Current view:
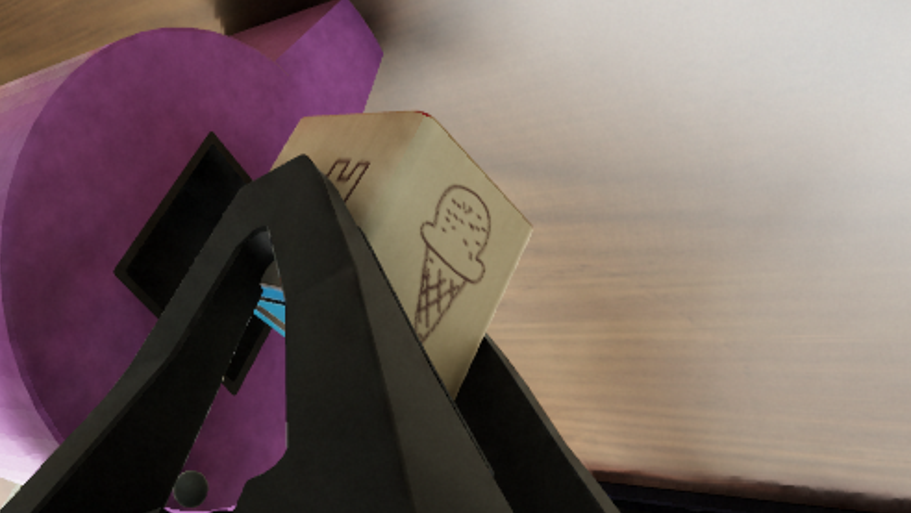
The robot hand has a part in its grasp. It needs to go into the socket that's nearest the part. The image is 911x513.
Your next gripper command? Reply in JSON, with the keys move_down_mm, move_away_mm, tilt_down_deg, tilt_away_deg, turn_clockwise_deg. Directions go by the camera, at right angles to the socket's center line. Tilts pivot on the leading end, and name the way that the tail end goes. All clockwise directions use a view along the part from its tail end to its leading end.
{"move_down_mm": 1.4, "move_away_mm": 1.4, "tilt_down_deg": -8, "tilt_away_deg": 10, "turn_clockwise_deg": 8}
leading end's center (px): (311, 244)
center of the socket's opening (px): (223, 261)
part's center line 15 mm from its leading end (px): (372, 252)
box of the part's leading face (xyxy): [201, 116, 403, 369]
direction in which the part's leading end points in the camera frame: [-0.60, -0.01, 0.80]
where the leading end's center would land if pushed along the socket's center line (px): (216, 254)
